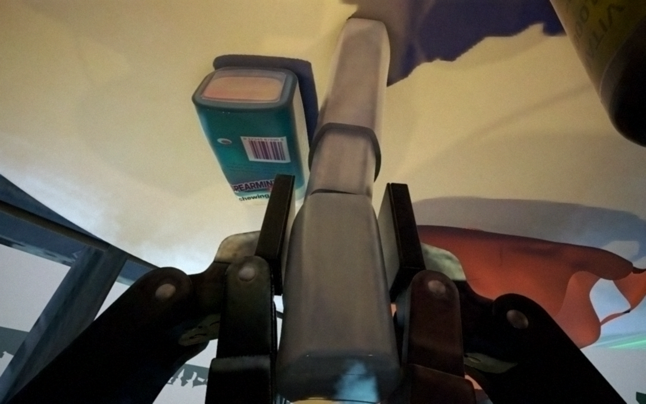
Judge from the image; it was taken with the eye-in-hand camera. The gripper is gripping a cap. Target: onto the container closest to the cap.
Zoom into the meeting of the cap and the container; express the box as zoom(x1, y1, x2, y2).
zoom(180, 74, 510, 404)
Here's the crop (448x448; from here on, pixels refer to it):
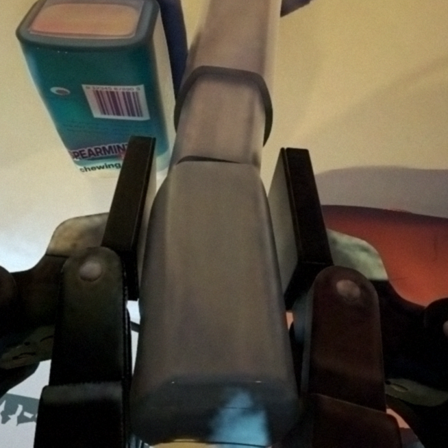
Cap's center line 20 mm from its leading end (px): [209, 303]
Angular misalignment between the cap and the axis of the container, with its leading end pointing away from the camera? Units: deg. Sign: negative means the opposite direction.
13
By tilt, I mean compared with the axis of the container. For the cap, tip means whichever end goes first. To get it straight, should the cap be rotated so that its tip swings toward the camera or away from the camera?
Toward the camera
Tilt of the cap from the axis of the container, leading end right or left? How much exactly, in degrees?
8 deg left
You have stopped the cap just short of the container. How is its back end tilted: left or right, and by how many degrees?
Right, 8°
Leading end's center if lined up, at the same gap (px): [205, 231]
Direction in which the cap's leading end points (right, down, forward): [0.01, -0.70, 0.71]
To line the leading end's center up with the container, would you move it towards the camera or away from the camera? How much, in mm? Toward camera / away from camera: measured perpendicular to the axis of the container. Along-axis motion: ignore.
2 mm away
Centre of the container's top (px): [210, 202]
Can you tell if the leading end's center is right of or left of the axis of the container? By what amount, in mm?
1 mm right
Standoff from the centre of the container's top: 8 mm
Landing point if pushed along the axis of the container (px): [212, 198]
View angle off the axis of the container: 62 deg
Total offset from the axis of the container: 2 mm
